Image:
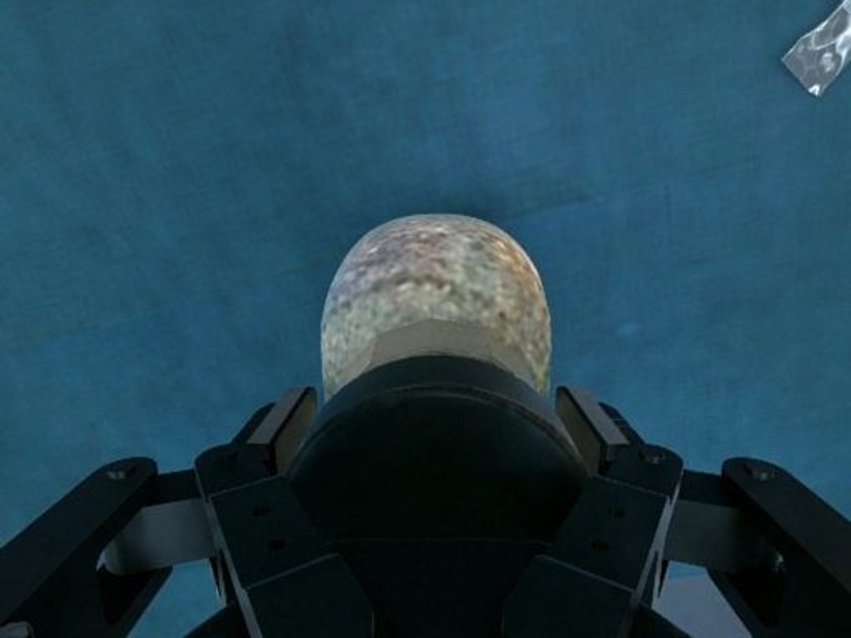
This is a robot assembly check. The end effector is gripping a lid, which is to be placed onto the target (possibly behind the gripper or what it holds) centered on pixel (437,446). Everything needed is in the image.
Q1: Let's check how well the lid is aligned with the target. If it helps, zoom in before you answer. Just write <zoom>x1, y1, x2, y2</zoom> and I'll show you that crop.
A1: <zoom>210, 178, 670, 638</zoom>
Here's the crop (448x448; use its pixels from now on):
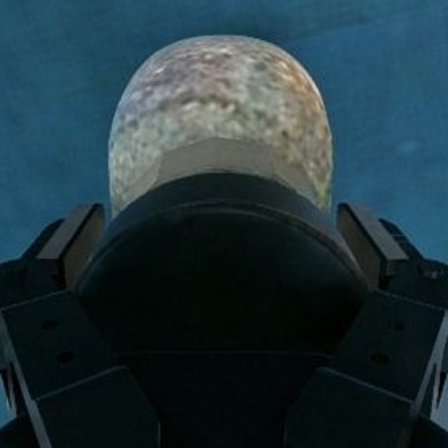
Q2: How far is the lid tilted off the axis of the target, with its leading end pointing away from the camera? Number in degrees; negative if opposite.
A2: 8.3
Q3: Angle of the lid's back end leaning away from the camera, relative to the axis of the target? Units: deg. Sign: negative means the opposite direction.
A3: -8.3
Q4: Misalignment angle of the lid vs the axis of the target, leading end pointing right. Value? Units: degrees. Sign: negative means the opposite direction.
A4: 0.2
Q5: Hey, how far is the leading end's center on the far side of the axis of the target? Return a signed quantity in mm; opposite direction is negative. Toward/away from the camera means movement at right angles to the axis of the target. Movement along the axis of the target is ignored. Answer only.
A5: 0.3
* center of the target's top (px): (222, 261)
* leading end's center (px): (221, 298)
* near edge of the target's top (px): (220, 163)
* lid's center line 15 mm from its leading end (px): (221, 337)
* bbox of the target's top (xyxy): [114, 164, 330, 343]
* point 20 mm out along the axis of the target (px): (223, 314)
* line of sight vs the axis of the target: 36.3 degrees
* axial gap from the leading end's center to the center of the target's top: 14.3 mm
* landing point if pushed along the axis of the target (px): (220, 262)
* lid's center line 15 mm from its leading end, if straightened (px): (222, 346)
